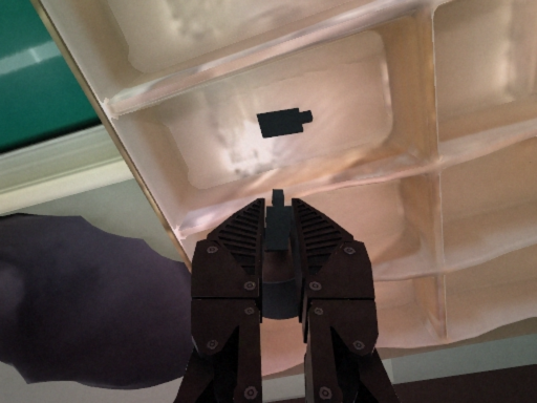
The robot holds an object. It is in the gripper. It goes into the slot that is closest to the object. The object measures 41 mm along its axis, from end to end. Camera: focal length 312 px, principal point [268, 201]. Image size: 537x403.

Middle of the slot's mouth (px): [276, 250]
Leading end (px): [276, 249]
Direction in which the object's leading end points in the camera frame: [-0.02, 0.85, 0.52]
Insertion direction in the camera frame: [0.15, 0.85, 0.50]
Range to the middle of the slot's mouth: 19.2 cm
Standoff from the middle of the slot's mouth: 0.3 mm
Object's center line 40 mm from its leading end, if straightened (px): [266, 192]
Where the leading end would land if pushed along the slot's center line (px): [276, 250]
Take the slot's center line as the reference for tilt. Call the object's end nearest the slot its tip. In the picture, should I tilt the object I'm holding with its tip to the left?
No
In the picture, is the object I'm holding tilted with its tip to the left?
Yes
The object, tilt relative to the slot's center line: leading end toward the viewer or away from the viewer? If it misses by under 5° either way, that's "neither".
neither
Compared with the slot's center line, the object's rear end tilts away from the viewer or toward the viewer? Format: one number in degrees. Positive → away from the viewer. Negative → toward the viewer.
-2
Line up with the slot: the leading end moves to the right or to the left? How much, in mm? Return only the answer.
Left, 0.1 mm
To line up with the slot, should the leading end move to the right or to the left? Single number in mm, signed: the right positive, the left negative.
-0.1
